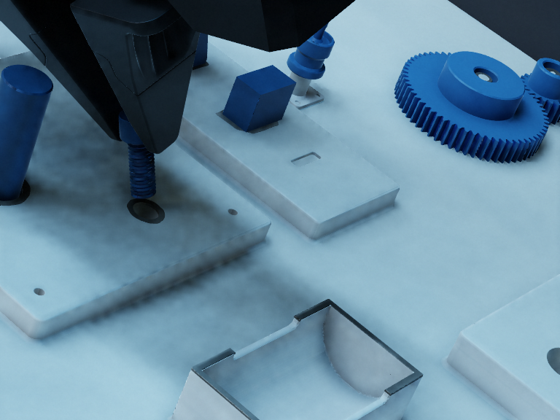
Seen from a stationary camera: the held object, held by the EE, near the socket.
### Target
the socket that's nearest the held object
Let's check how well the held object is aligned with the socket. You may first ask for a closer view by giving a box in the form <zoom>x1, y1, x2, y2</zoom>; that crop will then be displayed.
<zoom>70, 110, 210, 250</zoom>
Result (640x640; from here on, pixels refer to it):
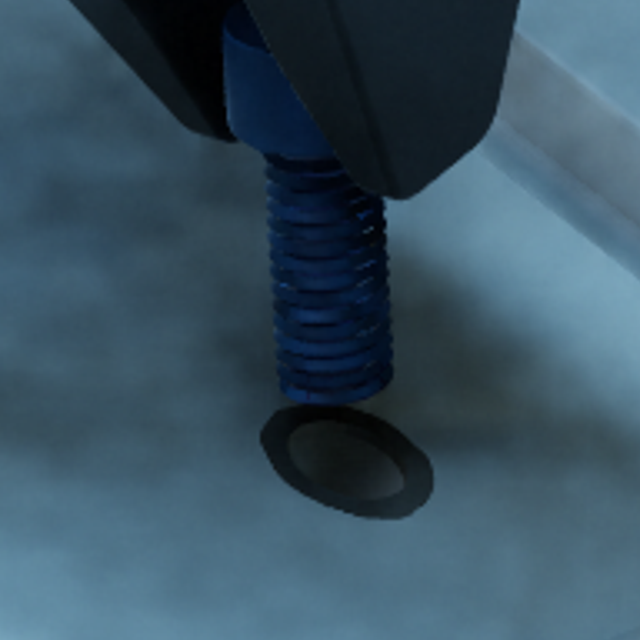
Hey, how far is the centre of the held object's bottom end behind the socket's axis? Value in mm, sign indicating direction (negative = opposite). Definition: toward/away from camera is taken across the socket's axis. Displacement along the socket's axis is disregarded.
4
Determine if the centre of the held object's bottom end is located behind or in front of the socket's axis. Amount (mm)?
behind, 4 mm
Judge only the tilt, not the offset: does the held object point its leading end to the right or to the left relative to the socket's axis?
right
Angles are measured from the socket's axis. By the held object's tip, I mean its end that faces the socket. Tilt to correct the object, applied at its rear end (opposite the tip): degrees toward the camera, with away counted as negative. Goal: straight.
5°
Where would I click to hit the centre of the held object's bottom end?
(335, 379)
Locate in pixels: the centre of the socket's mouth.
(348, 460)
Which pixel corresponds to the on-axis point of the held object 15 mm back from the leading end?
(324, 187)
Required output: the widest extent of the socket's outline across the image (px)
125 px
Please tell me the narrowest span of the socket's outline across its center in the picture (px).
69 px
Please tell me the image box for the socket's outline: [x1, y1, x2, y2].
[288, 421, 407, 498]
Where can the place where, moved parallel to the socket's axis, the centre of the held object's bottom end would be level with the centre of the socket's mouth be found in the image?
(322, 416)
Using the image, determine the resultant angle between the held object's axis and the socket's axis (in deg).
21°
